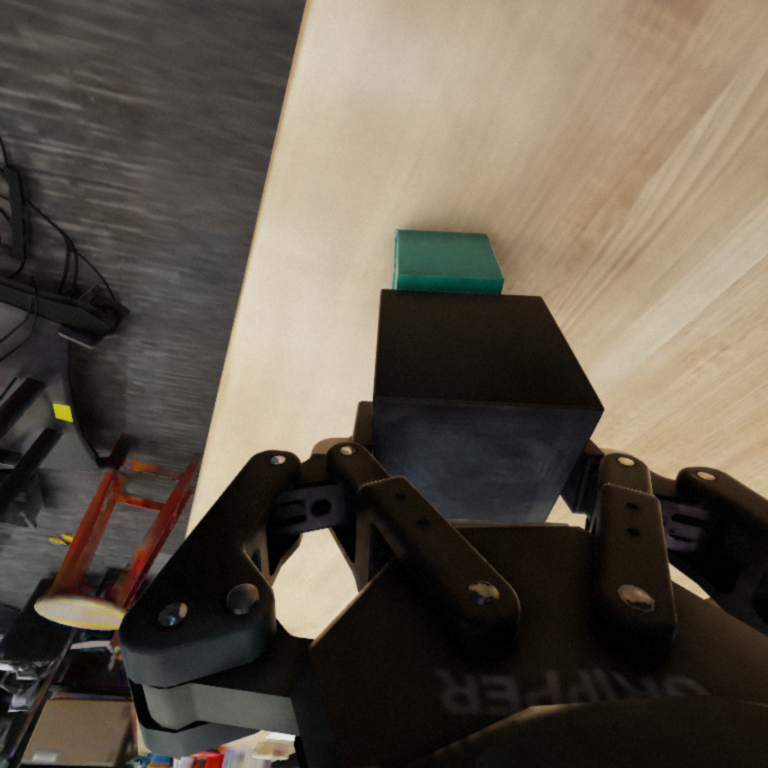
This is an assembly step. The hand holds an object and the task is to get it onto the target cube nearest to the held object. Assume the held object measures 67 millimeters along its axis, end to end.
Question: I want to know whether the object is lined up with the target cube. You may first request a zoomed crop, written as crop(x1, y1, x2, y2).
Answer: crop(270, 200, 580, 510)
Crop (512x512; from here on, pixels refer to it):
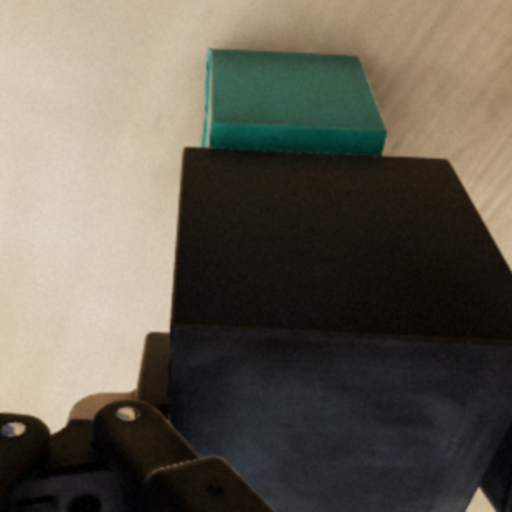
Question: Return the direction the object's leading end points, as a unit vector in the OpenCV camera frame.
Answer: [0.03, -0.64, 0.77]
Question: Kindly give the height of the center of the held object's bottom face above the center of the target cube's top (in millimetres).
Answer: 5.8
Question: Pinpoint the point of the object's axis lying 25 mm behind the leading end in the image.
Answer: (306,319)
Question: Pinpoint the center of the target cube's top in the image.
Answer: (287,203)
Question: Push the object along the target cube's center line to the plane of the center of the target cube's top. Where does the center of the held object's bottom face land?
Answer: (294,246)
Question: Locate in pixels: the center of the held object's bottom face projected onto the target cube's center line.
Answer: (288,216)
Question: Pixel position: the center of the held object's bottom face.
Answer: (296,259)
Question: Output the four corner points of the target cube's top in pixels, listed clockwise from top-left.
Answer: (209,121), (390,129), (352,272), (200,264)
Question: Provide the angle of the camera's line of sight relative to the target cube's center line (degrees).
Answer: 35
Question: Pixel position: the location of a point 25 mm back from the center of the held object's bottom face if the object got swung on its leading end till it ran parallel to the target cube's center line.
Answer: (305,322)
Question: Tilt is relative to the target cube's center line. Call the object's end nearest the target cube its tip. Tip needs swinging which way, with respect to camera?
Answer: Toward the camera.
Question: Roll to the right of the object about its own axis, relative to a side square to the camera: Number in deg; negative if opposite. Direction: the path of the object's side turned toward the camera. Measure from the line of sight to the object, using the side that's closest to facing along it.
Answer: 15
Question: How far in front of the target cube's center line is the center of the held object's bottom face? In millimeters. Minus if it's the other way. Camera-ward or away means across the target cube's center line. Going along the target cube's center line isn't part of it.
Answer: -15.1
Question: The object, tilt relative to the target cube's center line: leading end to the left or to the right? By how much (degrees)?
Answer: 1° left
